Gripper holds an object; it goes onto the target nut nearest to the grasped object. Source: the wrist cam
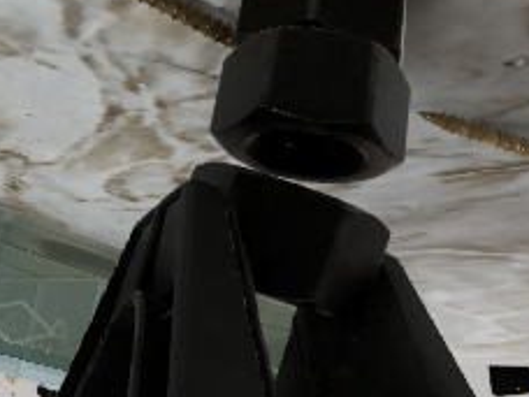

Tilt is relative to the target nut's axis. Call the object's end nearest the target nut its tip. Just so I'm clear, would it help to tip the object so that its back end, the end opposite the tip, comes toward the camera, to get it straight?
Yes

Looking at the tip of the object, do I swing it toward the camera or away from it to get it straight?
Away

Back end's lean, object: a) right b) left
b

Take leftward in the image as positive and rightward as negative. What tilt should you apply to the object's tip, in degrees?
11°

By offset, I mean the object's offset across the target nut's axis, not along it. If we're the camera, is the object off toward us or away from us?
toward us

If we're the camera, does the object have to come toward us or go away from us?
away from us
